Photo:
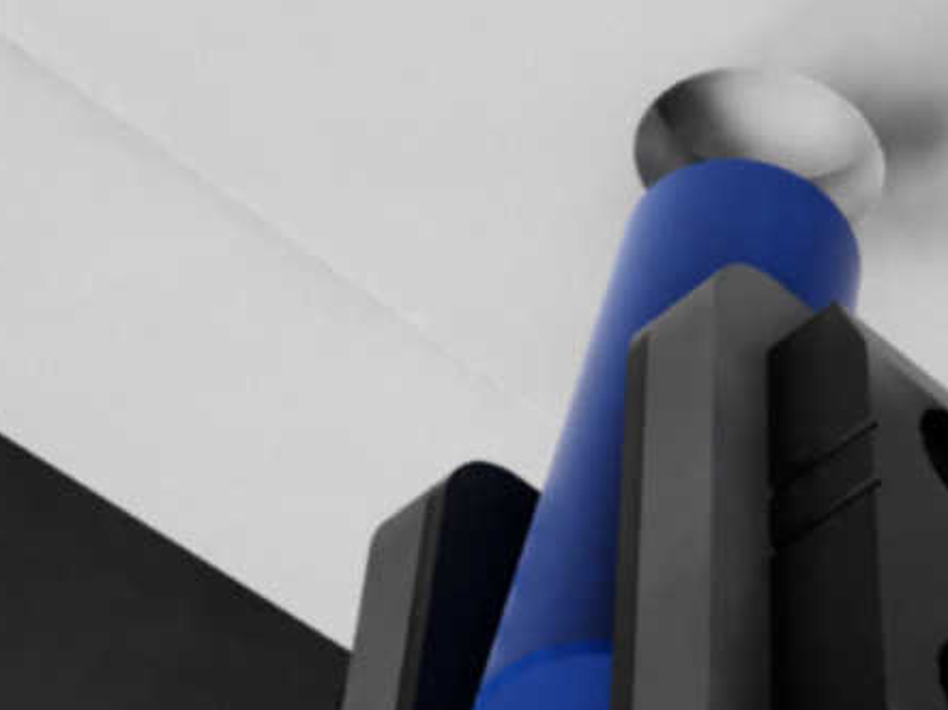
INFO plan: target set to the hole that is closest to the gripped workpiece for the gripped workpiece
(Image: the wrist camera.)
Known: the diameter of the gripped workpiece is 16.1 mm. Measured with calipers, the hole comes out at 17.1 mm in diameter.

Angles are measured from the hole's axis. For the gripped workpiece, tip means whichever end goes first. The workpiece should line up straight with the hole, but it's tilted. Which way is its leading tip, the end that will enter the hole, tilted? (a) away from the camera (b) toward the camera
a
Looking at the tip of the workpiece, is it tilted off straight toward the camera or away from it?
Away
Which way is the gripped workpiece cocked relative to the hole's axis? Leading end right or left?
right
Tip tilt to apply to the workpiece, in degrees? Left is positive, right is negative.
+2°
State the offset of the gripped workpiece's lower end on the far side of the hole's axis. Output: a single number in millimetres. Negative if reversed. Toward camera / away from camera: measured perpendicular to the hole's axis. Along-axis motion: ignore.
-0.4
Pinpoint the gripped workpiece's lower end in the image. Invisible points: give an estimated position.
(741, 260)
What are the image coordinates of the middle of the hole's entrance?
(758, 163)
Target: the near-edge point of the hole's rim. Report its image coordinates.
(774, 71)
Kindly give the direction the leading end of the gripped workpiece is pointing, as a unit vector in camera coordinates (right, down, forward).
[0.13, -0.56, 0.82]
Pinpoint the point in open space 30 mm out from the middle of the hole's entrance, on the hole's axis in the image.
(701, 497)
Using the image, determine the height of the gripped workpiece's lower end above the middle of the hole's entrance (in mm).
9.8 mm
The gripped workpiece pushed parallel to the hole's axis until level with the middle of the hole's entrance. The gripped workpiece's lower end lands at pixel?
(758, 159)
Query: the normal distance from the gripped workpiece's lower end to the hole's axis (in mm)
0.4 mm
